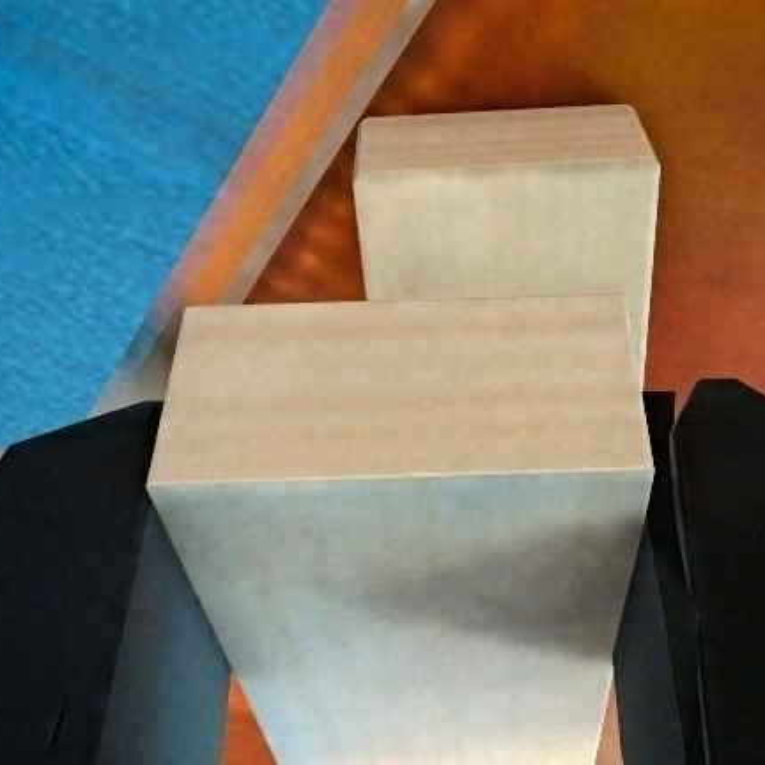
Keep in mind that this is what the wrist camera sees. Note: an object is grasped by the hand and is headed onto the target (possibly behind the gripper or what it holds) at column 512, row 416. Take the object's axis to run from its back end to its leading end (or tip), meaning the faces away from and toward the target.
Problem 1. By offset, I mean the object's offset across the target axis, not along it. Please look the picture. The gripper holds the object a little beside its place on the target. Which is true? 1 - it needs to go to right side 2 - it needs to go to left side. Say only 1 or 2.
1

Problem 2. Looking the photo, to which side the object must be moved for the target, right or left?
Right

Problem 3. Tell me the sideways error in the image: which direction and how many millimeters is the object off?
Left, 9 mm

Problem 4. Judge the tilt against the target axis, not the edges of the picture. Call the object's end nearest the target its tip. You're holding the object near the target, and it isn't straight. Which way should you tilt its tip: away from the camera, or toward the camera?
away

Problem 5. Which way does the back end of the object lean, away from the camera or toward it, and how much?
Away from the camera, 13 degrees.

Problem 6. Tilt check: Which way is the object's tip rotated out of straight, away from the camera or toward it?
The tip is rotated 13° toward the camera.

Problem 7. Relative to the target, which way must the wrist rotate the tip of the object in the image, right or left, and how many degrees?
Left, 2 degrees

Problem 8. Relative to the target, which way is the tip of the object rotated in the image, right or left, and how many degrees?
Right, 2 degrees

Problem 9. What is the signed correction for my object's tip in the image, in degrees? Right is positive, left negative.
-2°

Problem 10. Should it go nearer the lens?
No

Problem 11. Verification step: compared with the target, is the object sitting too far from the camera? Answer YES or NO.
NO

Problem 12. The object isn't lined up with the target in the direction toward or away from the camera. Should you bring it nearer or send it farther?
Farther
